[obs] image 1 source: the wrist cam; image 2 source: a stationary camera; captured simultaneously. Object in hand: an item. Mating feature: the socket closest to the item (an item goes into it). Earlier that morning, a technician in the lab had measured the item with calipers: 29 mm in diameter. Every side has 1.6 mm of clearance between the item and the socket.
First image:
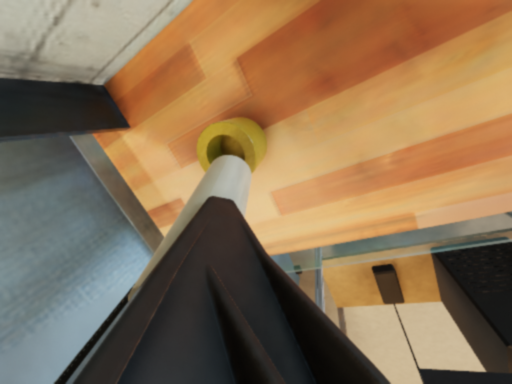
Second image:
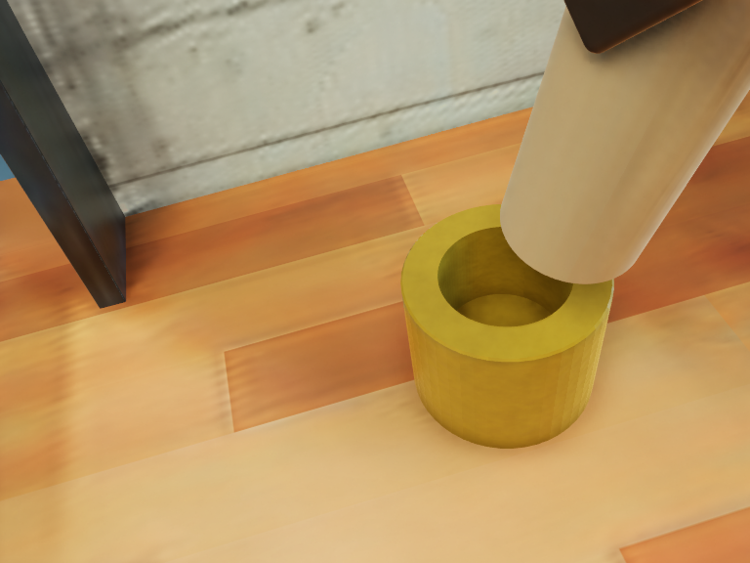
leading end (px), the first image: (230, 175)
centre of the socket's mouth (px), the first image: (225, 155)
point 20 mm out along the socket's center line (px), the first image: (213, 162)
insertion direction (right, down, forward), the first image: [0.26, -0.42, 0.87]
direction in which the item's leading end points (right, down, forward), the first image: [0.06, -0.53, 0.85]
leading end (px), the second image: (570, 225)
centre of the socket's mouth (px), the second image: (504, 273)
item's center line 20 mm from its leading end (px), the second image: (603, 156)
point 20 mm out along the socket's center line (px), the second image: (506, 212)
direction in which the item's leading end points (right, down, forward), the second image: [-0.05, 0.55, 0.84]
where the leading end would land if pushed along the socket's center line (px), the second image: (560, 298)
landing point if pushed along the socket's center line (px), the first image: (241, 164)

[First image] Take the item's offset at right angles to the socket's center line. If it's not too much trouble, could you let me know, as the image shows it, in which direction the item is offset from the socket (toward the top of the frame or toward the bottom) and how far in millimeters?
Toward the bottom of the frame, 6.5 mm

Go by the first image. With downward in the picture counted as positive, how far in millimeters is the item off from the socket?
+6.5 mm

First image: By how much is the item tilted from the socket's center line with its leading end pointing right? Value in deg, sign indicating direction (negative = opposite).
-11

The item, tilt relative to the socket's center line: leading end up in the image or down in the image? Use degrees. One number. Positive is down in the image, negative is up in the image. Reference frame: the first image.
-6

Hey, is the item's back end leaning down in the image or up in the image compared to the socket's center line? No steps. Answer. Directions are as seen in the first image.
down
